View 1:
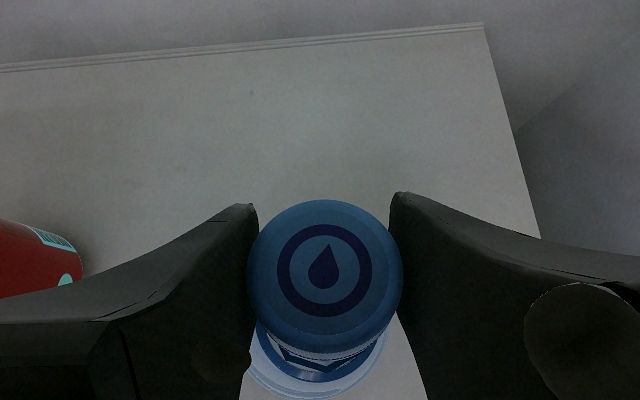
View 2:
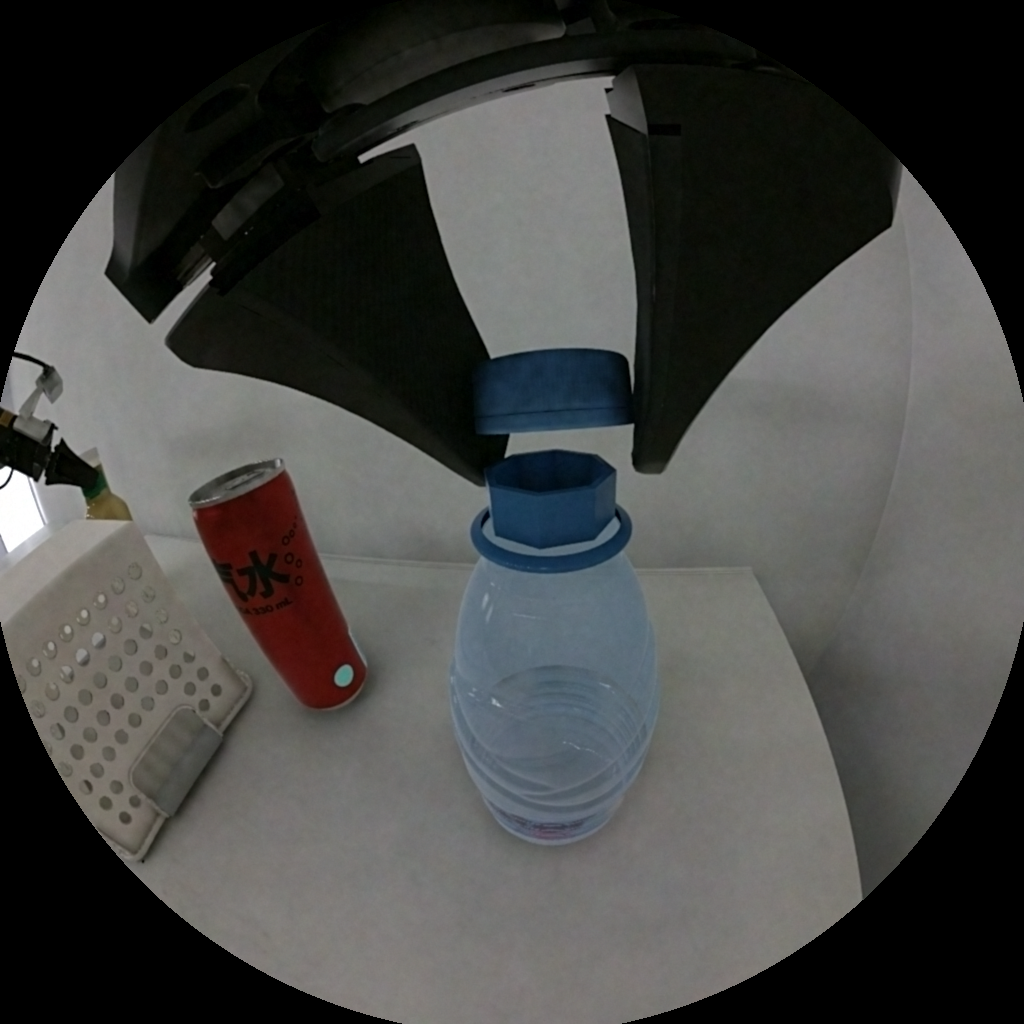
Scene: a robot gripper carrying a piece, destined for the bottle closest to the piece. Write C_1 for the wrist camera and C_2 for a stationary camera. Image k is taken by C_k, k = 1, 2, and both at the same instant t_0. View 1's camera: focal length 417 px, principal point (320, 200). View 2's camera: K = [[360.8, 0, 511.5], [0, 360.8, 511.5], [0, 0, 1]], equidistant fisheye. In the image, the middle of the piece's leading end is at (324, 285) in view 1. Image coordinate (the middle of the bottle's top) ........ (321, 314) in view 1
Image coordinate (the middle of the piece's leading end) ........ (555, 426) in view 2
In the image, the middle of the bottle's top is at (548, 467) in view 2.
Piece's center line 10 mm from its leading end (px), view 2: (551, 376)
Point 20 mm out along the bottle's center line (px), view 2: (540, 360)
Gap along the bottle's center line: 6.5 mm
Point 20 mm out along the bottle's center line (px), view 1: (327, 315)
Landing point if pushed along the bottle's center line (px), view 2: (557, 457)
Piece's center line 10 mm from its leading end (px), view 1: (324, 273)
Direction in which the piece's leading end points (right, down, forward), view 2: [0.09, 0.96, 0.26]
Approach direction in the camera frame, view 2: [0.09, 0.89, 0.44]

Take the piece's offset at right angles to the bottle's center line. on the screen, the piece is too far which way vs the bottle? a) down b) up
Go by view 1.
b

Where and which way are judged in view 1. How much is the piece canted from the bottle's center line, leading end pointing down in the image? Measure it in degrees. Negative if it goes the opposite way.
+10

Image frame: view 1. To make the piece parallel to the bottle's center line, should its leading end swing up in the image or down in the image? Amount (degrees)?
Up, 10°
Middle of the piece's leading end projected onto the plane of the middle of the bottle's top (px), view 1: (322, 287)

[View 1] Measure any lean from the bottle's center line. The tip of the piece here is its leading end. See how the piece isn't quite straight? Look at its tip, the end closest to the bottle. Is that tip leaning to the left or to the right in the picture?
Right

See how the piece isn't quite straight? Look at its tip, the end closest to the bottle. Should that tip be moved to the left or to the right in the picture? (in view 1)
Left
